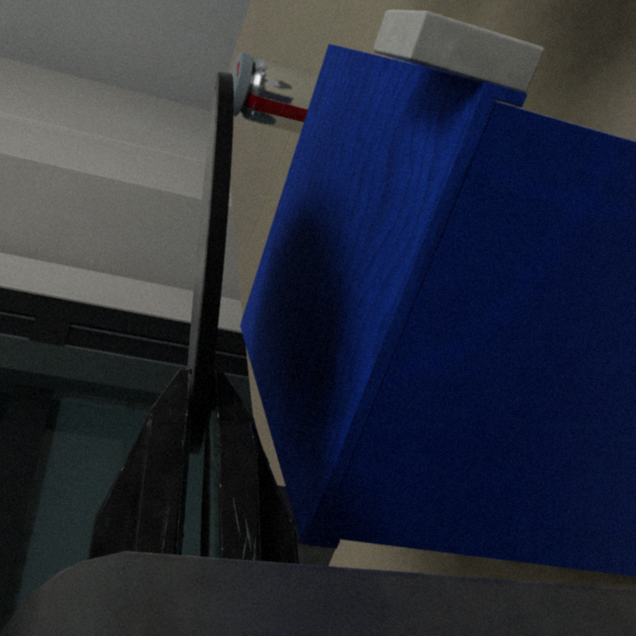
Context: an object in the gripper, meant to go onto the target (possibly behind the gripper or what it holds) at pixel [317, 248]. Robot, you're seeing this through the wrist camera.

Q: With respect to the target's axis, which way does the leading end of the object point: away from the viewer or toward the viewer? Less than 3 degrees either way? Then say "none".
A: toward

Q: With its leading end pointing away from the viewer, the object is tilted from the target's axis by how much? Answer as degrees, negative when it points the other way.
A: -8

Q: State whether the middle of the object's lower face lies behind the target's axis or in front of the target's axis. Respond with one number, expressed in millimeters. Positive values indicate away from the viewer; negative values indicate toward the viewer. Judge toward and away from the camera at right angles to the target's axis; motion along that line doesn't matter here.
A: -20.4

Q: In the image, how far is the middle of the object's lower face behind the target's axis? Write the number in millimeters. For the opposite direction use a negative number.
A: -20.4
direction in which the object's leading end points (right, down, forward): [0.99, 0.09, 0.05]
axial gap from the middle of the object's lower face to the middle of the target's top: 37.3 mm
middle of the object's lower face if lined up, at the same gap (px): [208, 224]
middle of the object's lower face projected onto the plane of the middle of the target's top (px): [334, 285]
